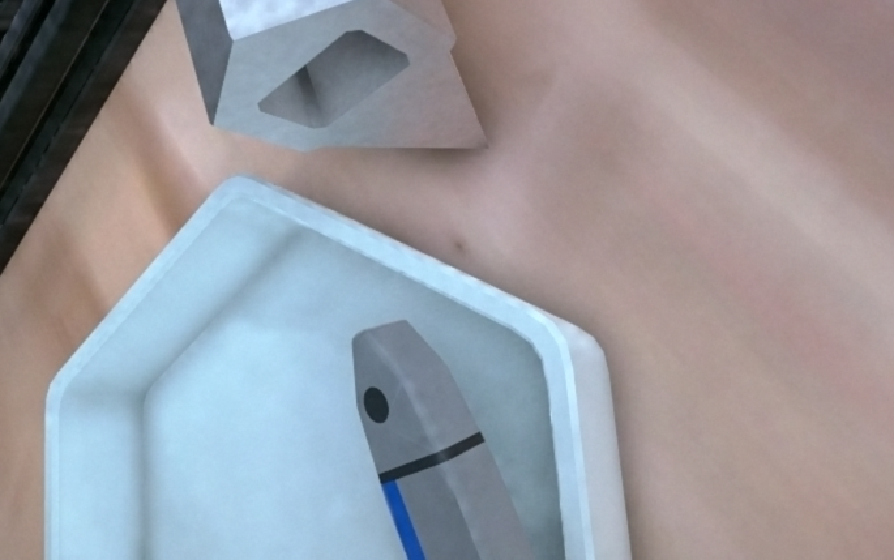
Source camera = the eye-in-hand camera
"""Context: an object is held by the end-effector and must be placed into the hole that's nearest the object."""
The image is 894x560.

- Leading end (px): (378, 326)
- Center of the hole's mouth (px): (335, 83)
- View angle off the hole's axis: 57°
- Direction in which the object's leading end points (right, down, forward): [-0.39, -0.90, 0.19]
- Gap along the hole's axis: 32.6 mm
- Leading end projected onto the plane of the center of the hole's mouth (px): (299, 86)
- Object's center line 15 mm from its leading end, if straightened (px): (421, 457)
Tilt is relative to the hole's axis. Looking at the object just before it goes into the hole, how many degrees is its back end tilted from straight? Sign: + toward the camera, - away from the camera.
-6°
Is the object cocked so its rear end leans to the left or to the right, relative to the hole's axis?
Right
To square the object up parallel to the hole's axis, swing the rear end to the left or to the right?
Left
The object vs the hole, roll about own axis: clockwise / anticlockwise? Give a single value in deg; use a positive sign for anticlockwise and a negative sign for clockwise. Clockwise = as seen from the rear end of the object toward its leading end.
14
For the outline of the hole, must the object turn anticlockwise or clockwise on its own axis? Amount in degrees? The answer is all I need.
Clockwise, 14°
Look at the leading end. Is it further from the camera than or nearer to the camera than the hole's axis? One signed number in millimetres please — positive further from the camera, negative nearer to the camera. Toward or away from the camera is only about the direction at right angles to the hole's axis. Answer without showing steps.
-1.6
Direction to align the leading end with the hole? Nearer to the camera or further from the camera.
Further
